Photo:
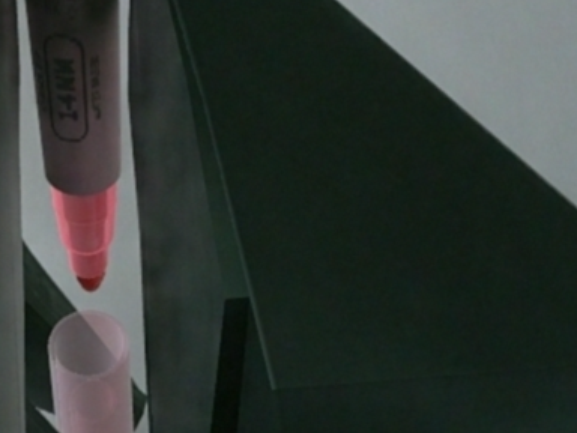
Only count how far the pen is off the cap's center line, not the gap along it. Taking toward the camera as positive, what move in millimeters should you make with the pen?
7.8 mm

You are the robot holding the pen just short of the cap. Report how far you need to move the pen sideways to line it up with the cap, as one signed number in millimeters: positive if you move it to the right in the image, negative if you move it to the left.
-0.7 mm
